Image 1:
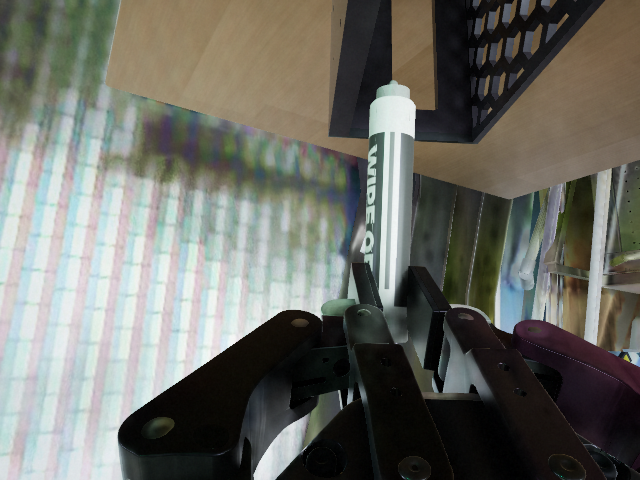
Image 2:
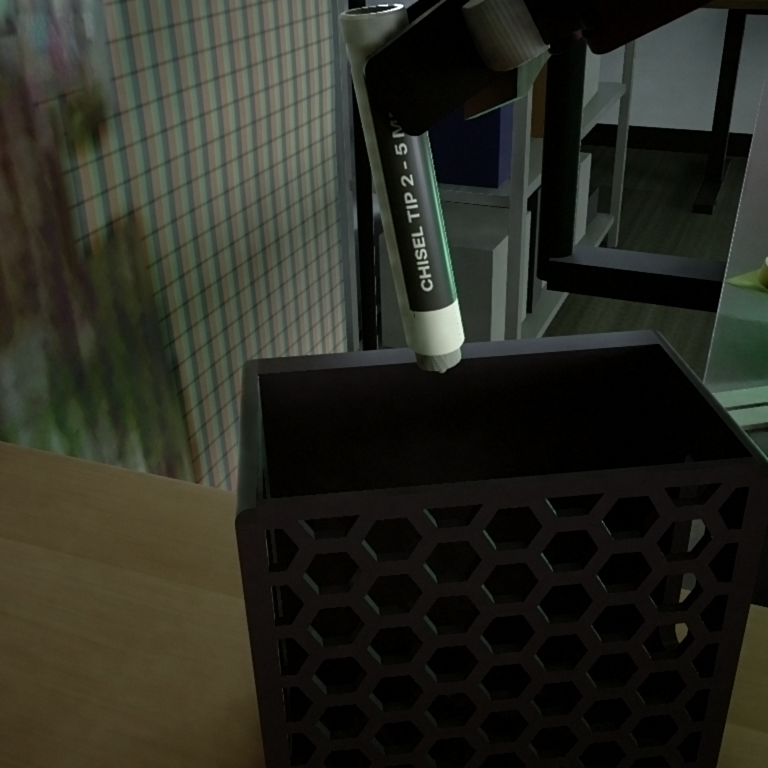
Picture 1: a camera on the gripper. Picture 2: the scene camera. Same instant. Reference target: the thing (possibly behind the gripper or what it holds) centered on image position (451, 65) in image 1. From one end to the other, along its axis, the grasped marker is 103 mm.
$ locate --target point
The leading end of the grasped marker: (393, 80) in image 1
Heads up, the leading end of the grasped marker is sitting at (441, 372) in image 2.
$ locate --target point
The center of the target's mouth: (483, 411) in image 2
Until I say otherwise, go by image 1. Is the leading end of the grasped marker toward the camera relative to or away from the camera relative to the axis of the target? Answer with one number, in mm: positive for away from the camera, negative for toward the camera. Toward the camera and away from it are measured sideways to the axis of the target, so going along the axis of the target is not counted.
2.5
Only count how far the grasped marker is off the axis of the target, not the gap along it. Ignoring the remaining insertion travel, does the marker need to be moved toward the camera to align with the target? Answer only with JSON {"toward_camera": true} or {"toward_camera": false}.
{"toward_camera": true}
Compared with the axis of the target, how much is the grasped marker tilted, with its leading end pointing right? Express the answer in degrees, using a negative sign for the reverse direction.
3
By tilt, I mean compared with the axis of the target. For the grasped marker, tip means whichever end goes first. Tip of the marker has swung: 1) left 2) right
2
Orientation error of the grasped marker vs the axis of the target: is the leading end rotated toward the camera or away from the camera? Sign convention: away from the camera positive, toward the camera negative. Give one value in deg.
-9
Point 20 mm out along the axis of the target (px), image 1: (453, 112)
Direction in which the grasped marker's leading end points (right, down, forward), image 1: [0.05, -1.00, 0.08]
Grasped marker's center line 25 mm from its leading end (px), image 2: (427, 295)
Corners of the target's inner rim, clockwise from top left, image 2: (257, 373), (659, 343), (754, 457), (255, 500)
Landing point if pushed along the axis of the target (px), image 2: (441, 379)
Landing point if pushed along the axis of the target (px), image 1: (393, 75)
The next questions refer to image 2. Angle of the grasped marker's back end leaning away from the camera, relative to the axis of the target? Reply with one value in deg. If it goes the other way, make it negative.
-1
